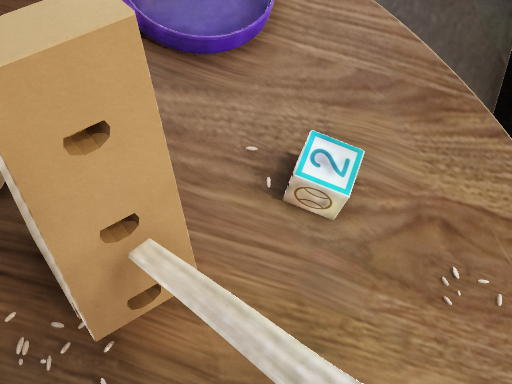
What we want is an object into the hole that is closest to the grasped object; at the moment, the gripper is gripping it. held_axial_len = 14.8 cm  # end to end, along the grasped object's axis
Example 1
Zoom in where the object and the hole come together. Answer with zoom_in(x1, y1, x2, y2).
zoom_in(40, 170, 220, 350)
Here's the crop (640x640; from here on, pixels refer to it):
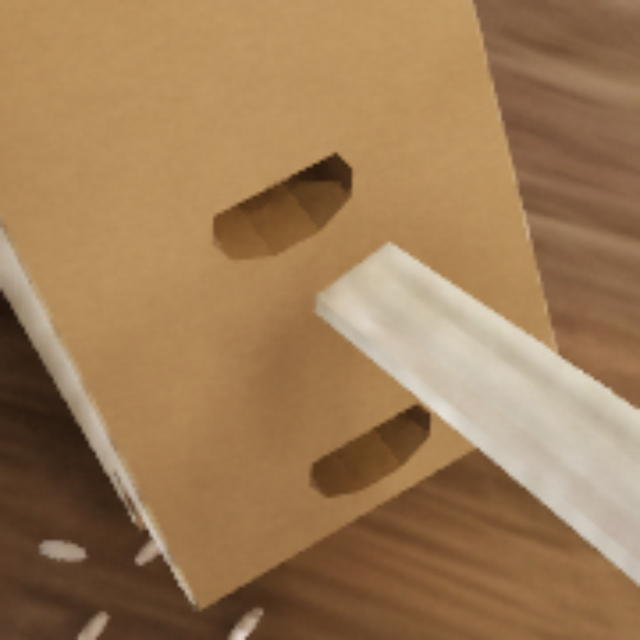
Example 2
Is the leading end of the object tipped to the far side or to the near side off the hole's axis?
far side
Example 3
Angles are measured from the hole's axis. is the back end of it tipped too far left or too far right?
right
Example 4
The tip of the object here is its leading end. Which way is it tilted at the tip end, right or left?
left
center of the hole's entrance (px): x=286, y=214
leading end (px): x=357, y=280
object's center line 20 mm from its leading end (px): x=488, y=379
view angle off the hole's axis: 47°
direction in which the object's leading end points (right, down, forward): [-0.70, -0.38, 0.61]
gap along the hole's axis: 12.3 mm
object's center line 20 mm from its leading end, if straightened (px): x=459, y=418
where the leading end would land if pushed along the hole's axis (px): x=301, y=204
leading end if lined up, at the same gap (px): x=342, y=291
